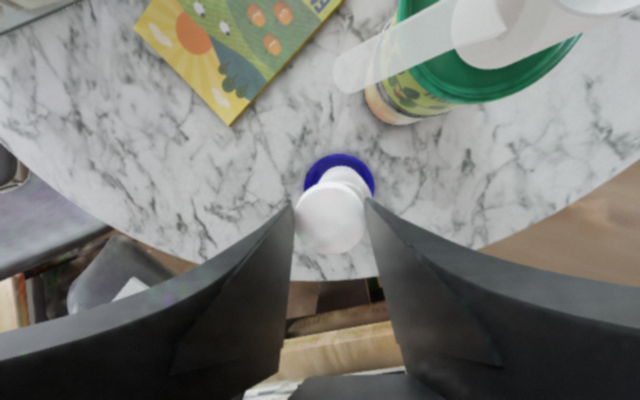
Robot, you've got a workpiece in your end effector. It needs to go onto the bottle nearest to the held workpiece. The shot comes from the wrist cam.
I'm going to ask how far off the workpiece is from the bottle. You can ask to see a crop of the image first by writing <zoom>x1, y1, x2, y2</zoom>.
<zoom>270, 150, 390, 270</zoom>
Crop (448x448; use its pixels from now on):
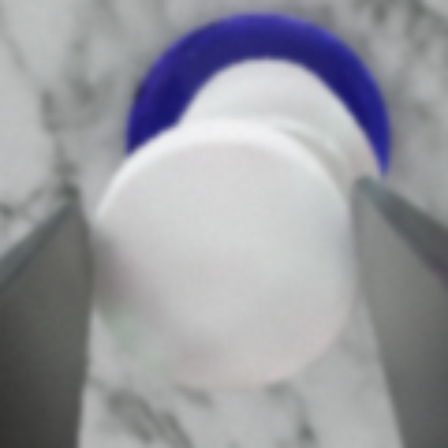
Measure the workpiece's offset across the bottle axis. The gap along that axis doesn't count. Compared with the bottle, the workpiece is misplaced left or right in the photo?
Left
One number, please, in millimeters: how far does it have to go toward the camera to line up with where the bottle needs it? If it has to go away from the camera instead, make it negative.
-1.3 mm
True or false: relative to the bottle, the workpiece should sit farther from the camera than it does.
True
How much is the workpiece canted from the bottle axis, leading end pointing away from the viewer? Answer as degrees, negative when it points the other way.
-4
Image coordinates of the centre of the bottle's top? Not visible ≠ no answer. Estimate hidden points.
[267, 223]
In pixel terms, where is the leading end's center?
[222, 241]
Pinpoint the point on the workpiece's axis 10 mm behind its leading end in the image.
[224, 263]
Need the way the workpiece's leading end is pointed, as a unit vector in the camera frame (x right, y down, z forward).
[0.02, -0.31, 0.95]
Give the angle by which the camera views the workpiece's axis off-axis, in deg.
22
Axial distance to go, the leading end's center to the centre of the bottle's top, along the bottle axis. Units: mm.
Can't tell exactly at this size: about 3 to 19 mm. A closer look would help.
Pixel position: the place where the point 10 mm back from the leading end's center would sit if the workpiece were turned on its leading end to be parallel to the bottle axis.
[220, 259]
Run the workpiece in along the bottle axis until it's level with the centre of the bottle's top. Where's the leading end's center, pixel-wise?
[226, 216]
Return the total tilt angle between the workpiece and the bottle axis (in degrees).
5
